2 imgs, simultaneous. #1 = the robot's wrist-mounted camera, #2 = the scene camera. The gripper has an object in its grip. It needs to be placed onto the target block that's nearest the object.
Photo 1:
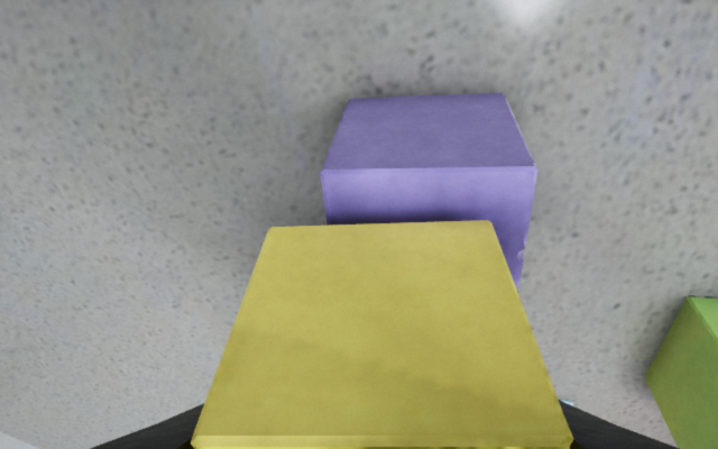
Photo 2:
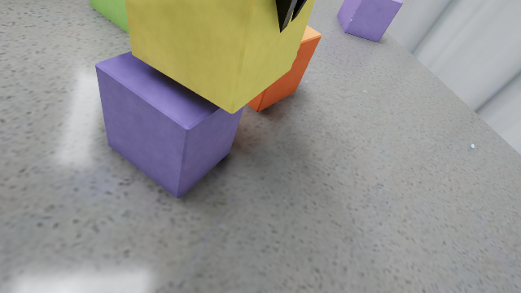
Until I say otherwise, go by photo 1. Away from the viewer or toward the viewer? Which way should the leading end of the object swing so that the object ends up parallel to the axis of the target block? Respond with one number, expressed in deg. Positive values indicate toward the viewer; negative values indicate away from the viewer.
1

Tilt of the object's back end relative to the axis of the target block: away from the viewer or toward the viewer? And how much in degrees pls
1 degree toward

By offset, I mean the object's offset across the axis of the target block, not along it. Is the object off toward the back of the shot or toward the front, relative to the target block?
Toward the back

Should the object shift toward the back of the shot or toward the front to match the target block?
Toward the front
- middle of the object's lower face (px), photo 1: (382, 302)
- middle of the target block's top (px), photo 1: (425, 247)
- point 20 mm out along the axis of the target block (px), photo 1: (425, 296)
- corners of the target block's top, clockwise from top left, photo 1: (318, 170), (540, 167), (516, 313), (337, 308)
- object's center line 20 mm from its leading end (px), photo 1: (382, 357)
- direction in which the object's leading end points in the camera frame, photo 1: [0.04, -0.54, 0.84]
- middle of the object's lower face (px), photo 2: (218, 62)
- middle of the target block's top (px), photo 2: (179, 74)
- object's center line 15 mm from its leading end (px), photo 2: (222, 33)
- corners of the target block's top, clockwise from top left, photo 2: (92, 62), (173, 34), (252, 84), (188, 129)
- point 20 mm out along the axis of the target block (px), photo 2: (182, 36)
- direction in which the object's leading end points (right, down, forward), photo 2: [-0.21, 0.68, 0.71]
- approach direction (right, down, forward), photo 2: [-0.28, 0.65, 0.71]
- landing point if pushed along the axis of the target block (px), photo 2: (215, 77)
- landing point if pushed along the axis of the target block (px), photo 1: (384, 281)

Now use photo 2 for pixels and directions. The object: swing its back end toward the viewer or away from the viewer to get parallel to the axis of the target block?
toward

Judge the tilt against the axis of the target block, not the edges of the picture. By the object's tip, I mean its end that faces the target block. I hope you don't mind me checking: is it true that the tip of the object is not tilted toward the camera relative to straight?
No
